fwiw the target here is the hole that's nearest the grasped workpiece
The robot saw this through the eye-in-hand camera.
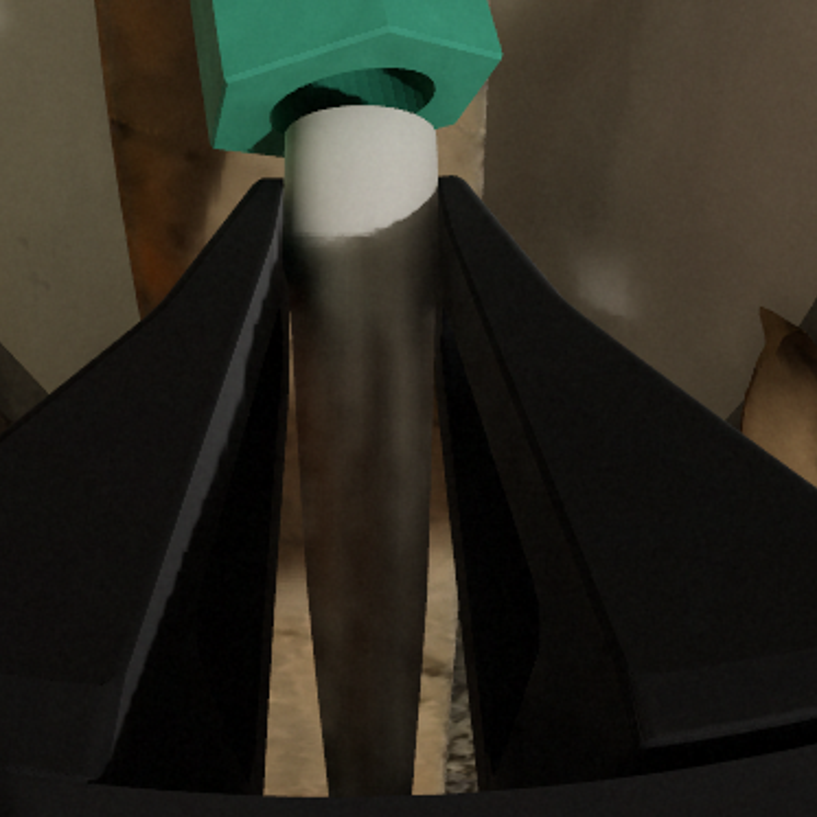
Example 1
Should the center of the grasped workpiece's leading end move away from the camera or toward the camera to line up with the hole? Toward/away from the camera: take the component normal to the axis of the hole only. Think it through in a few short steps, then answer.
Leading end at (360, 138), hole at (352, 106)
Gap along the axis ≈ 3.1 mm
Pushed straight in, it lands at (355, 113)
Its miss has a component of 7.6 px away from the camera
Scale that way ≈ 3.37 px/mm
Offset = 7.6 / 3.37 = 2.3 mm
So: toward
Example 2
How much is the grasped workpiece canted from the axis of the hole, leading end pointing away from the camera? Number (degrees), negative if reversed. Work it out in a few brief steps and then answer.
If it were straight, the grasped workpiece would be seen about 70° from end-on
It's seen about 66° from end-on
Its back end leans 70 - 66 = 4° toward the camera, so its leading end points away from the camera
So: 4
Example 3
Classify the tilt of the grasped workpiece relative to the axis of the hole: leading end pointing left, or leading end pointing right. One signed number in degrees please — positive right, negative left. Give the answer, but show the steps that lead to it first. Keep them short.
Leading end at (360, 138)
50 mm back along its center line: (367, 602)
If it were straight, that would be at (461, 589)
The difference has a component of 92.6 px left
At about 10.22 px/mm, that's 92.6 / 10.22 = 9.1 mm
Its back end leans asin(9.1 / 50) = 10° that way, so its leading end points right
So: 10
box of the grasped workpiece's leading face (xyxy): [284, 105, 436, 167]
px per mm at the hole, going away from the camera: 3.4
